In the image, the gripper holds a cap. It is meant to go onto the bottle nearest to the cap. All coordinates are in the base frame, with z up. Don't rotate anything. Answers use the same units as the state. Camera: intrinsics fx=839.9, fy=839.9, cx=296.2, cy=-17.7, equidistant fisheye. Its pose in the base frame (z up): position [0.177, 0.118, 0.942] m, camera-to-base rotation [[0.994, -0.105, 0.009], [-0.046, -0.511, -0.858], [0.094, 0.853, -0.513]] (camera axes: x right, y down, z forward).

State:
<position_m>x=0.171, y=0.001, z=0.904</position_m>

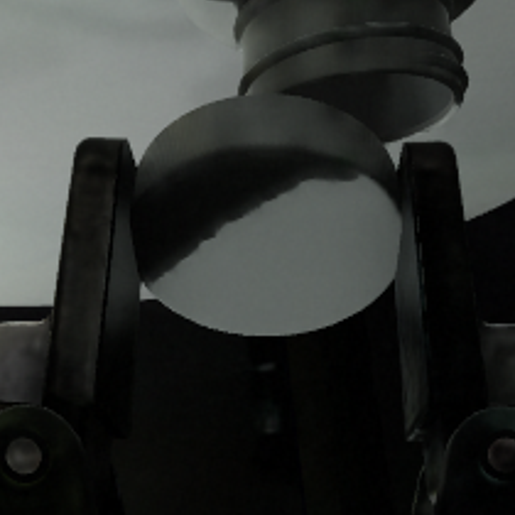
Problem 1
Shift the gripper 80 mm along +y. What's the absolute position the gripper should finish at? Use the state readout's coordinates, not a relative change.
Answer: x=0.171, y=0.081, z=0.904
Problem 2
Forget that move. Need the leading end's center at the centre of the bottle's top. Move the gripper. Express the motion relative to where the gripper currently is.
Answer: x=0.015, y=-0.001, z=-0.013
